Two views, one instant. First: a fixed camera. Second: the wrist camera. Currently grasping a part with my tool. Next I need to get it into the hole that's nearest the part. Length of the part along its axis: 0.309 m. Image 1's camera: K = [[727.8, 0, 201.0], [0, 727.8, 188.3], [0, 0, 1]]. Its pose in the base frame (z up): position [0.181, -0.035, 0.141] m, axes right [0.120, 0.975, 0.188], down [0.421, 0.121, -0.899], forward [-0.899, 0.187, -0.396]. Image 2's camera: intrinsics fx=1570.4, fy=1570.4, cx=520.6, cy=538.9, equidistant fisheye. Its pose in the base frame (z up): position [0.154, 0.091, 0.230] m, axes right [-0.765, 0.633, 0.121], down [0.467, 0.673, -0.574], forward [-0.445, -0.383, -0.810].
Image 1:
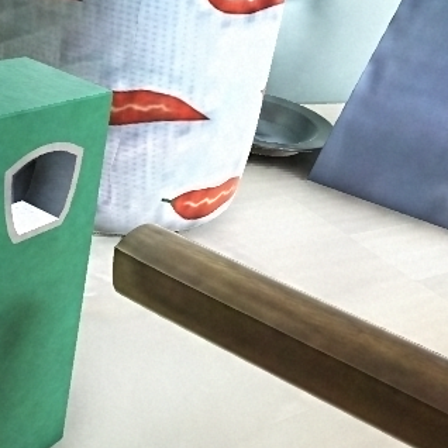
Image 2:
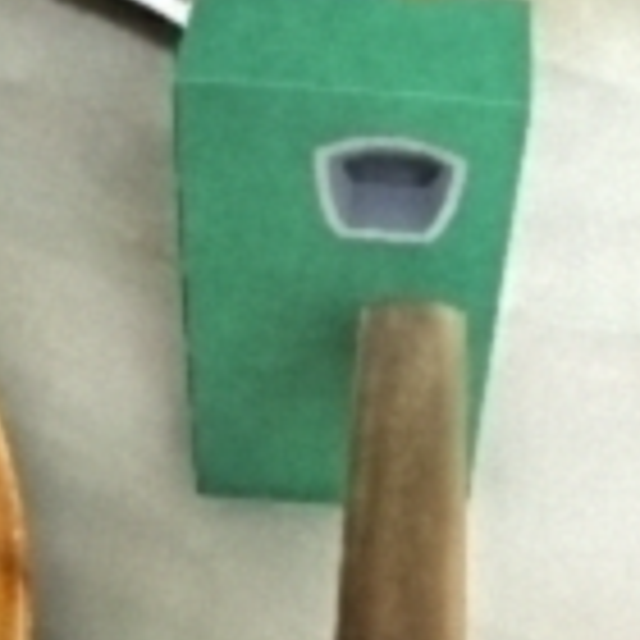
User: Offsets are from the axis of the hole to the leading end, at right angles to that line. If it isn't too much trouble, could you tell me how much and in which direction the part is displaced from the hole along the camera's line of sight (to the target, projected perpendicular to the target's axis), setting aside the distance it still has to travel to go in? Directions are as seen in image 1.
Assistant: 8.0 mm away from the camera
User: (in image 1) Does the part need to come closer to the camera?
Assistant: Yes.
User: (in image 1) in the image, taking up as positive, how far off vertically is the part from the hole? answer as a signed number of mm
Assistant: -3.4 mm
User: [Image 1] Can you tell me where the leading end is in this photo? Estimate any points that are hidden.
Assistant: x=131, y=253
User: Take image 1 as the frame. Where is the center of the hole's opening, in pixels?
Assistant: x=43, y=190
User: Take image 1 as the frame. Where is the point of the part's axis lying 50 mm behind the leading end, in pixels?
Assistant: x=367, y=373
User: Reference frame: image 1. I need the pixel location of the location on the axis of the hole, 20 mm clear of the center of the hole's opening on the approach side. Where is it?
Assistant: x=121, y=229
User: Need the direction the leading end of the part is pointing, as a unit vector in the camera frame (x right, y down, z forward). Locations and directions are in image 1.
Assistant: [-0.83, -0.36, 0.42]
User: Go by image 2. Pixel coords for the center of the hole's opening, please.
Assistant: x=388, y=190
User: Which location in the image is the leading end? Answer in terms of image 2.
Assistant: x=412, y=327
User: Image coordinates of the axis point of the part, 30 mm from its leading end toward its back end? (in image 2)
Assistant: x=403, y=502
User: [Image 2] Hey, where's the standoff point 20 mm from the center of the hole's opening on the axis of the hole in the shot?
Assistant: x=379, y=289
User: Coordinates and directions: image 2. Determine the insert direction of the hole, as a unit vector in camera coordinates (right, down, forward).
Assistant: [0.00, -0.82, 0.58]
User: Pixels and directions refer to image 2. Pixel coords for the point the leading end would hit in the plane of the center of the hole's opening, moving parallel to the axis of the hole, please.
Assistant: x=418, y=229
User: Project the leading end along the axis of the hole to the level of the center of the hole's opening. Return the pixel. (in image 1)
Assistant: x=56, y=215
